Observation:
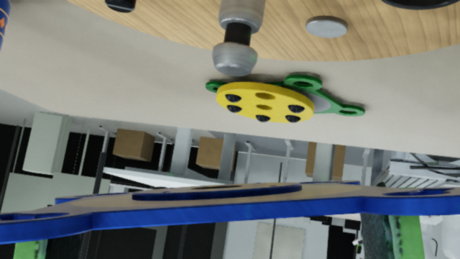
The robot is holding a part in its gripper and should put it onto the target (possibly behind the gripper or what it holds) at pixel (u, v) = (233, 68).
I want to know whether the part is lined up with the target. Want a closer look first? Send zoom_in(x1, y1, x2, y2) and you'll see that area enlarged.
zoom_in(110, 9, 360, 259)
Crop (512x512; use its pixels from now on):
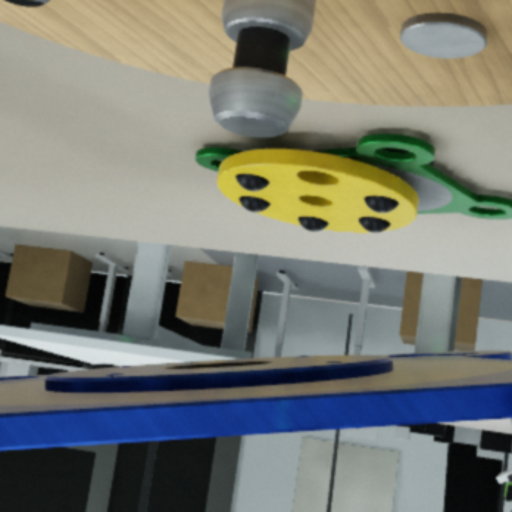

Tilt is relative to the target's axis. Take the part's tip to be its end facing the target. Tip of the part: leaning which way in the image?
Left

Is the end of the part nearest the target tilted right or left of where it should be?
left

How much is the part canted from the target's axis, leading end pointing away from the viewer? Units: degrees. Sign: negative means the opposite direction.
-5

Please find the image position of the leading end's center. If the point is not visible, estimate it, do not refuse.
(219, 363)

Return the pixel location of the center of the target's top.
(252, 121)

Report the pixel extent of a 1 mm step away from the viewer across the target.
2.4

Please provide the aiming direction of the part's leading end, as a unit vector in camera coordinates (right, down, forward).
[-0.05, -1.00, 0.08]

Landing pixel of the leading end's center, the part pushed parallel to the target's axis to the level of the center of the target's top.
(256, 122)

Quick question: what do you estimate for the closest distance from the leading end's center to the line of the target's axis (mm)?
0.5 mm
